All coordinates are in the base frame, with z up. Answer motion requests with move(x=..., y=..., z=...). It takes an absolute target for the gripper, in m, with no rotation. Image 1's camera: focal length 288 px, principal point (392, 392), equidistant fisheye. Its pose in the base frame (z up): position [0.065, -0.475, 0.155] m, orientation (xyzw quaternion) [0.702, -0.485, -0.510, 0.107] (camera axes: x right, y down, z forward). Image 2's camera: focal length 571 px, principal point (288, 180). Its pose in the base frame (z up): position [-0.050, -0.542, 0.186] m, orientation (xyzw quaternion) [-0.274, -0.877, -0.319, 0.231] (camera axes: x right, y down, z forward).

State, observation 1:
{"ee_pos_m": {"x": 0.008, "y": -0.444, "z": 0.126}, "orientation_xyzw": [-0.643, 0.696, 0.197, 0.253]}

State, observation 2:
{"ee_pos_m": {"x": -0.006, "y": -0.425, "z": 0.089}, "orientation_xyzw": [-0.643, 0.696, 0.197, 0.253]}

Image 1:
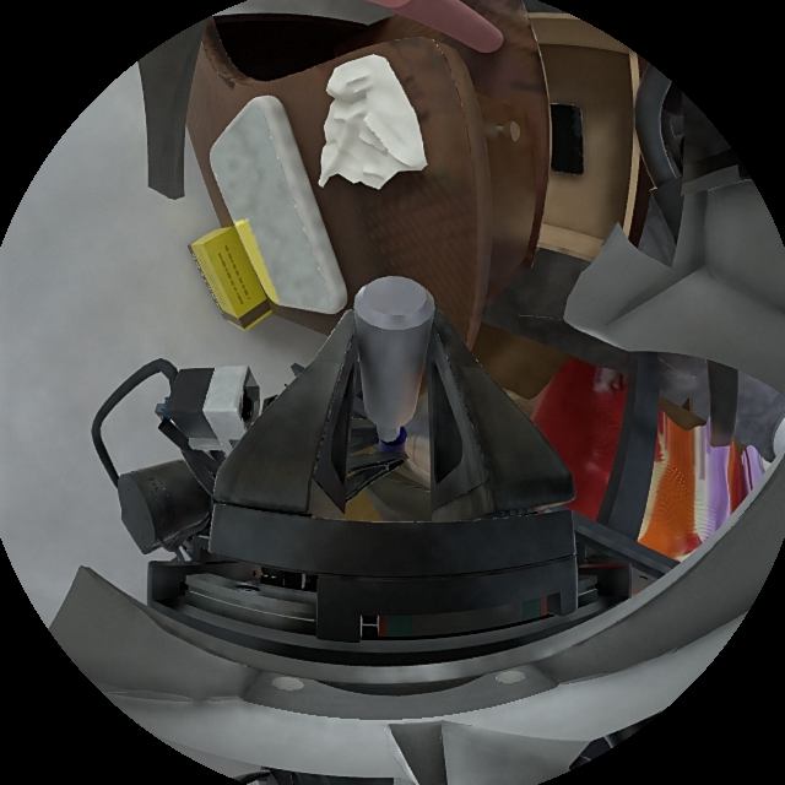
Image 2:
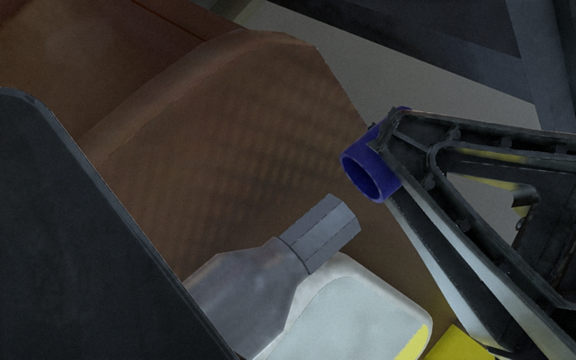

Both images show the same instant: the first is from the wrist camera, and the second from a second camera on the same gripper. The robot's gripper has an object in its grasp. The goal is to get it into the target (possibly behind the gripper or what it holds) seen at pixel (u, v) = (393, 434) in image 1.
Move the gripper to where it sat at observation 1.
move(x=0.008, y=-0.444, z=0.126)

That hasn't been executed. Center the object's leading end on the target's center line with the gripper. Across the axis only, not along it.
move(x=-0.006, y=-0.425, z=0.084)

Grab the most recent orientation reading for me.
[-0.643, 0.696, 0.197, 0.253]
